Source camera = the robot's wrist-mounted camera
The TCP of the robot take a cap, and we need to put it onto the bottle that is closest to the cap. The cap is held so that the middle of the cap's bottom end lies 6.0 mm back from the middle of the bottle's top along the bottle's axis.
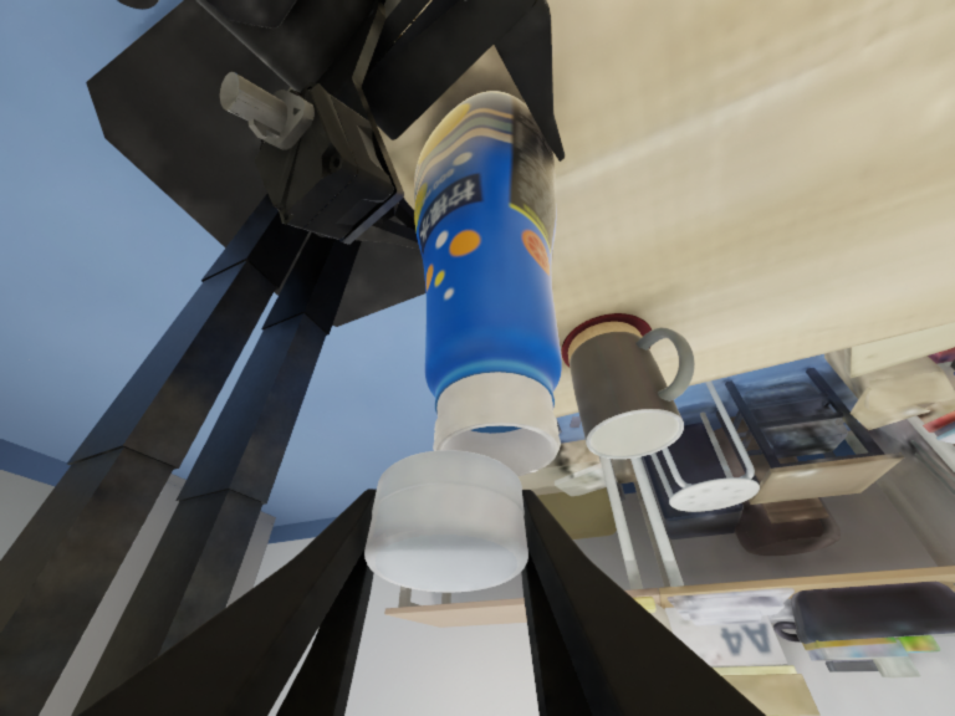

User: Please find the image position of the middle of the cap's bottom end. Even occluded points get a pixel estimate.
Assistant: (450, 491)

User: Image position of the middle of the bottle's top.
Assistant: (496, 454)

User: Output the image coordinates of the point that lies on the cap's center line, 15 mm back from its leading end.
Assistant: (447, 545)

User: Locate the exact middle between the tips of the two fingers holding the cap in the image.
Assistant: (450, 505)

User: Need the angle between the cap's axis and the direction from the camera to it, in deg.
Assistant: 60 degrees

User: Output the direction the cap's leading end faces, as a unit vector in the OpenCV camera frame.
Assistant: [-0.01, -0.65, 0.76]

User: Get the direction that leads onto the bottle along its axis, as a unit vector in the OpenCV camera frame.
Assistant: [-0.01, -0.76, 0.66]

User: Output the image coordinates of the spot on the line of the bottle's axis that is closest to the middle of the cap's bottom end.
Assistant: (497, 474)

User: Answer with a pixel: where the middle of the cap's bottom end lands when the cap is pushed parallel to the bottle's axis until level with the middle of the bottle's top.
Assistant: (451, 471)

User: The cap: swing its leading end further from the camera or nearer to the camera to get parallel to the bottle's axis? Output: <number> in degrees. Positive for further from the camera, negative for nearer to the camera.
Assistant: -8

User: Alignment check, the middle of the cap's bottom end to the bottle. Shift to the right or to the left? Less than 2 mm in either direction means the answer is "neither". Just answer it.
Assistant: right

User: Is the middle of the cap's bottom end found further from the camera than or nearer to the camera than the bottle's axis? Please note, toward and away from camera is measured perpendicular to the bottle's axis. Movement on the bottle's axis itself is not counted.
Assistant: further

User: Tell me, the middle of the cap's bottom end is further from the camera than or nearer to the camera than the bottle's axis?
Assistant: further
